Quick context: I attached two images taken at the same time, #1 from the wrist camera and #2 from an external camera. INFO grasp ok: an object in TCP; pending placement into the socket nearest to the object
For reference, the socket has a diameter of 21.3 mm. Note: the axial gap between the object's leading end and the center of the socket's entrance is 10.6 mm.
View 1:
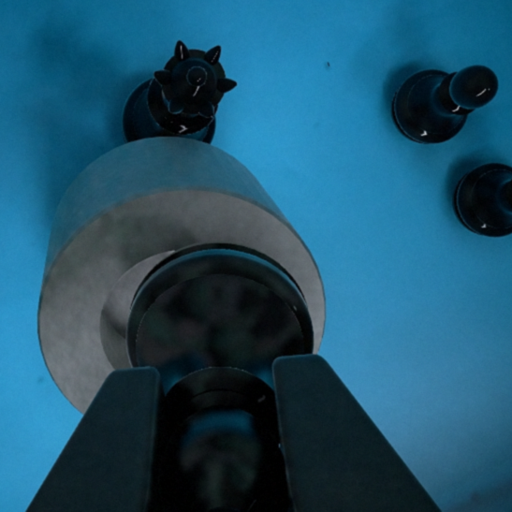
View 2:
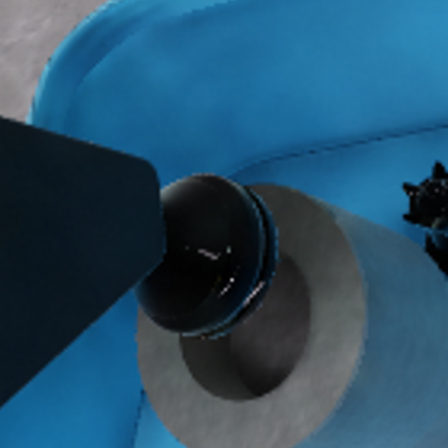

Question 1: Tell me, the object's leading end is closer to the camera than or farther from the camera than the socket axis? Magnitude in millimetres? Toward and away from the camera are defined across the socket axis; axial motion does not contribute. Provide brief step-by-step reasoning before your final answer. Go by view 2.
View 2: leading end at x=220, y=261, socket at x=242, y=319
View 1: leading end at x=217, y=319, socket at x=182, y=327
Let g be the gap along the axis, d the offset away from view 2's camera, and s the offset downward in view 2
s ≈ -6.4 mm
In view 2 it looks 4.3 mm out along the axis: 0.59 g + 0.8 d + 0.03 s = 4.3
In view 1 it looks 4.0 mm across the axis (right is positive): -0.96 d - 0.28 s = 4.0
Solving: g = 10.7 mm, d = -2.3 mm
Final answer: 2.3 mm closer
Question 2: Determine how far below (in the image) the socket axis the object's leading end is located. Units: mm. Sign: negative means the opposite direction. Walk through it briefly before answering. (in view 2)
Leading end at x=220, y=261, socket at x=242, y=319
Gap along the axis ≈ 10.6 mm
Pushed straight in, it lands at x=268, y=275
Its miss has a component of 49.3 px up in the image
Scale that way ≈ 7.66 px/mm
Offset = 49.3 / 7.66 = 6.4 mm
Final answer: -6.4
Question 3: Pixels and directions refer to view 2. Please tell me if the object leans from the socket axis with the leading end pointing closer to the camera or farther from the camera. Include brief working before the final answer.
Leading end at x=220, y=261
10 mm back along its center line: x=161, y=243
If it were straight, that would be at x=169, y=245
The difference has a component of 9.1 px farther from the camera
At about 6.5 px/mm, that's 9.1 / 6.5 = 1.4 mm
Its rear end leans asin(1.4 / 10) = 8° that way, so its leading end points closer to the camera
Final answer: closer
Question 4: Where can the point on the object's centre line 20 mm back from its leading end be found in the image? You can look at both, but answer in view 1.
x=221, y=422
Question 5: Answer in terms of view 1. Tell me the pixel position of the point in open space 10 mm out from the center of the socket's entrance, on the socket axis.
x=192, y=367
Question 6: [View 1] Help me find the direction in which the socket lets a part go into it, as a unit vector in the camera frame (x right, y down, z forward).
[-0.03, -0.36, 0.93]
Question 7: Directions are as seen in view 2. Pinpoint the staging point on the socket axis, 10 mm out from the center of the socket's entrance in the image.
x=195, y=308
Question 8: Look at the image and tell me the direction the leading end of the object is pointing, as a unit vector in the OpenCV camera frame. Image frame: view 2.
[0.65, 0.25, 0.72]
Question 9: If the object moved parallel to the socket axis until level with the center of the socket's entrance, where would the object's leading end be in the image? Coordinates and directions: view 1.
x=204, y=281
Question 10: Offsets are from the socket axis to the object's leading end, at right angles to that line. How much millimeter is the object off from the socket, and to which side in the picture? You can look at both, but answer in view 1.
4.2 mm to the right
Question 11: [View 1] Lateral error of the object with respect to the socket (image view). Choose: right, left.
Right
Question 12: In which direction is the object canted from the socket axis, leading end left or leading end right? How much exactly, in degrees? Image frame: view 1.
7° right
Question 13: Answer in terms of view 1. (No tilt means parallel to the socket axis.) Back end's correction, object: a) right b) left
a
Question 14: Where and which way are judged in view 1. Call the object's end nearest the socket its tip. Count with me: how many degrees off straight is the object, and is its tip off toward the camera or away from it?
3 degrees, away from the camera.
